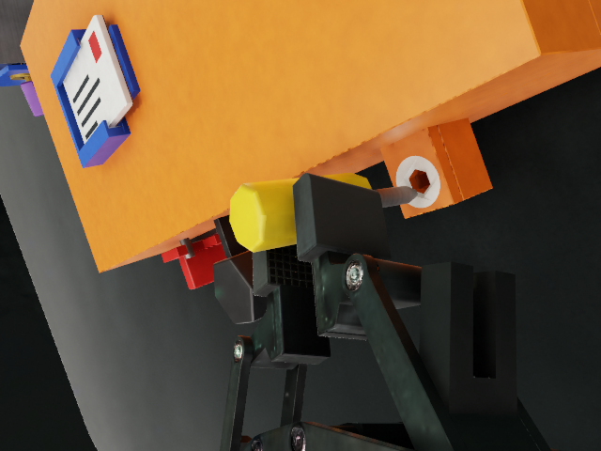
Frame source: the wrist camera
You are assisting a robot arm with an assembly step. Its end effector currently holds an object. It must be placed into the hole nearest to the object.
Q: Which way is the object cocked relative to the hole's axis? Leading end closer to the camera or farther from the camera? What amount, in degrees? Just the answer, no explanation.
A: Closer, 1.4 degrees
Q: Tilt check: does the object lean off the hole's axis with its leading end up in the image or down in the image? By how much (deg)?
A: Down, 7.6 degrees
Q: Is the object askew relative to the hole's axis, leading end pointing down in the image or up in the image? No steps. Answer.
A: Down
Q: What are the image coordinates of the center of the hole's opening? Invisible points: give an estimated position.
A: (417, 182)
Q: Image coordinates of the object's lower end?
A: (414, 193)
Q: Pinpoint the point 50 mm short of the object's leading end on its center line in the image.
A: (267, 215)
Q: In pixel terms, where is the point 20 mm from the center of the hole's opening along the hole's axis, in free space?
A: (370, 198)
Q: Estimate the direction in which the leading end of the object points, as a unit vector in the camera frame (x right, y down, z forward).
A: [0.79, -0.13, 0.59]
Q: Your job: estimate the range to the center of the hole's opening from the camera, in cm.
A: 14.8 cm
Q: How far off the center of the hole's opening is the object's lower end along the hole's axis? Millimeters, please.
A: 2.0 mm
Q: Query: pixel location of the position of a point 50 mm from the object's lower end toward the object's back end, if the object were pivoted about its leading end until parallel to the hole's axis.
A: (278, 242)
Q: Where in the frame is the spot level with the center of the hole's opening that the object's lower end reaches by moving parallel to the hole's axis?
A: (419, 191)
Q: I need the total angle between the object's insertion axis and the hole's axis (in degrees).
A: 7.7 degrees
